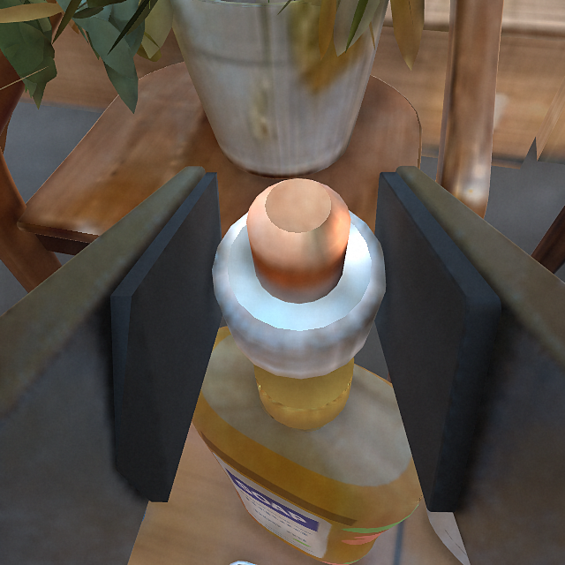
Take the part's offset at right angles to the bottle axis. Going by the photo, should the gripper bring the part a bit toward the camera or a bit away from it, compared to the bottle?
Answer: A bit toward the camera, 1.7 mm.
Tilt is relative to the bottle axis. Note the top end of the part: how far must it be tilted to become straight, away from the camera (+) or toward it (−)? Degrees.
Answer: 9°
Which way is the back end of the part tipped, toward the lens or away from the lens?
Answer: Toward the lens
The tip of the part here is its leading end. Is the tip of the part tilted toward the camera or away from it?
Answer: away
